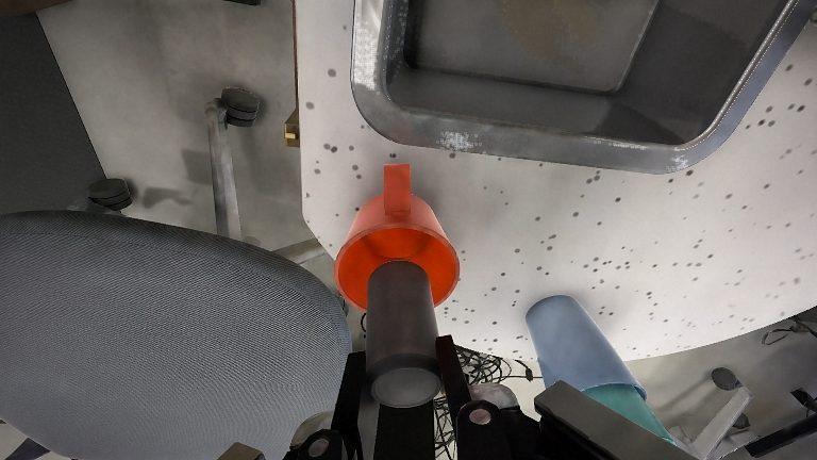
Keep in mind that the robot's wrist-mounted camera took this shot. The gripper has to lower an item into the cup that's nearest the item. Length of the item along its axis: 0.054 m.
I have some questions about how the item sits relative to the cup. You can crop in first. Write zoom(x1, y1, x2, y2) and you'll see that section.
zoom(200, 170, 490, 460)
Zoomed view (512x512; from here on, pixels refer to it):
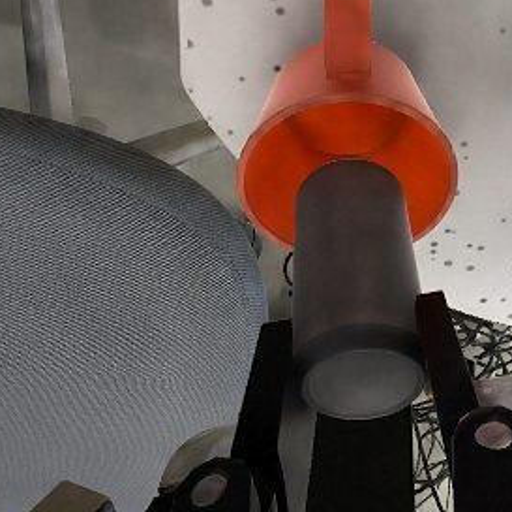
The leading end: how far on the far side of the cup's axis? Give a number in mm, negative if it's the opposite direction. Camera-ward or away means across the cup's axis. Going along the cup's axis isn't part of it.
0
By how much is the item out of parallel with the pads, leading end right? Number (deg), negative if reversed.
1.1
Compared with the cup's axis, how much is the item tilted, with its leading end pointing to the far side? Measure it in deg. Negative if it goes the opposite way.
0.8
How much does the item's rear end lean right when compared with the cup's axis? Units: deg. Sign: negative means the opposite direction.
1.3
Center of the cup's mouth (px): (348,187)
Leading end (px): (349,192)
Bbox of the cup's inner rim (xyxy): [244, 102, 449, 257]
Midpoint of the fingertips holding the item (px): (361,338)
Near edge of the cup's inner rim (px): (344,102)
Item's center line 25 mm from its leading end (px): (354,266)
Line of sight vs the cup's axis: 42.4 degrees
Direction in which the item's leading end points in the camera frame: [-0.07, -0.56, 0.83]
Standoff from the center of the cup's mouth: 2 mm
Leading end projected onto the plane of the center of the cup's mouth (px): (349,187)
